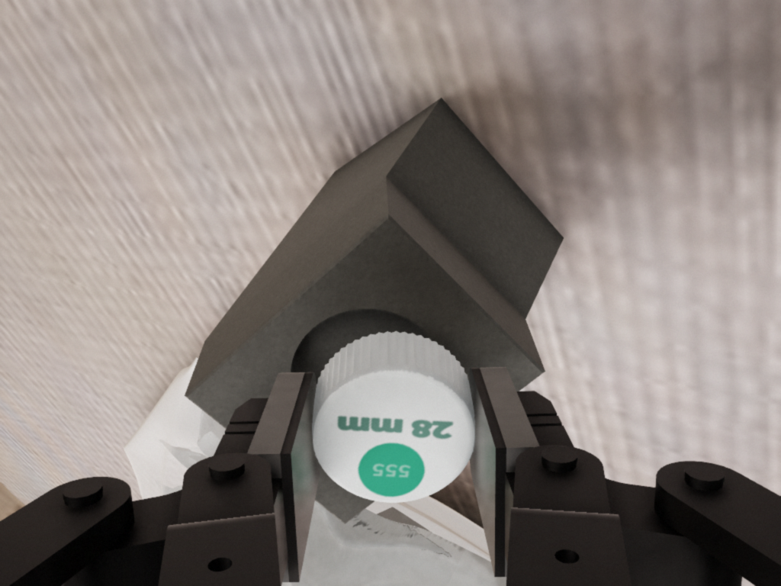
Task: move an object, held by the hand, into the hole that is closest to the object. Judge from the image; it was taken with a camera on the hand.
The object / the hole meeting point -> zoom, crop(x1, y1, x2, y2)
crop(150, 170, 540, 560)
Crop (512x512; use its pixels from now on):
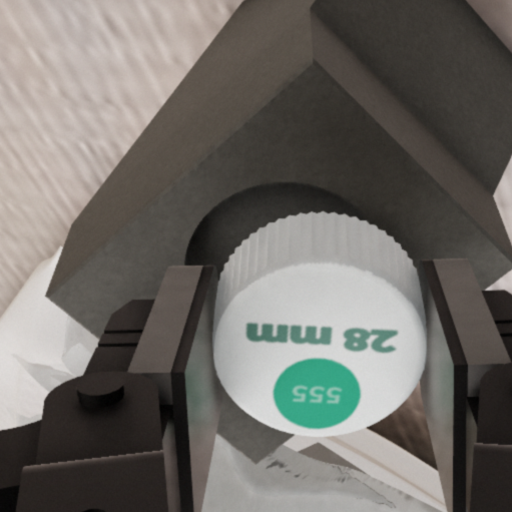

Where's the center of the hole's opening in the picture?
(284, 272)

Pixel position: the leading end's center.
(319, 301)

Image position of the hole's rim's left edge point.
(184, 274)

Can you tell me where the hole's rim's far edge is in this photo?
(287, 355)

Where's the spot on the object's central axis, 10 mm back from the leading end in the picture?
(320, 340)

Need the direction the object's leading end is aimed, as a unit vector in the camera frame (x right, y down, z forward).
[-0.01, -0.43, 0.90]

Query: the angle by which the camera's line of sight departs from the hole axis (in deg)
31°

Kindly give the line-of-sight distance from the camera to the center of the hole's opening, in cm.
17.6 cm

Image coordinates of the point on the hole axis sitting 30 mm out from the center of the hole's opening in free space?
(284, 386)

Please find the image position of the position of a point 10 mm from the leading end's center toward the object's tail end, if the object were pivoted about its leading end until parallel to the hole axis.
(321, 340)

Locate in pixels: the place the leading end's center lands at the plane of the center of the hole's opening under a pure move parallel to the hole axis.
(316, 256)

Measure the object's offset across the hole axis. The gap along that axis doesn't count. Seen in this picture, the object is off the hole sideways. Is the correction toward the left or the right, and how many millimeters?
Toward the left, 5.2 mm

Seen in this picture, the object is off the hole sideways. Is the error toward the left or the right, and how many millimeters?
Toward the right, 5.2 mm

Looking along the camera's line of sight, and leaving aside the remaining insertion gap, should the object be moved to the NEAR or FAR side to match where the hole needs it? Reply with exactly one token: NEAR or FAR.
FAR

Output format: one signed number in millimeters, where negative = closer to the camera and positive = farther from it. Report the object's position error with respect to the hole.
-2.9

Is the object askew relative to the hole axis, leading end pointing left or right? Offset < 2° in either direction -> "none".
none

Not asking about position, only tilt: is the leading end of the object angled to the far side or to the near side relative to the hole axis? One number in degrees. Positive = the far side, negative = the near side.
0

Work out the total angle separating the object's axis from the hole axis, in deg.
1°
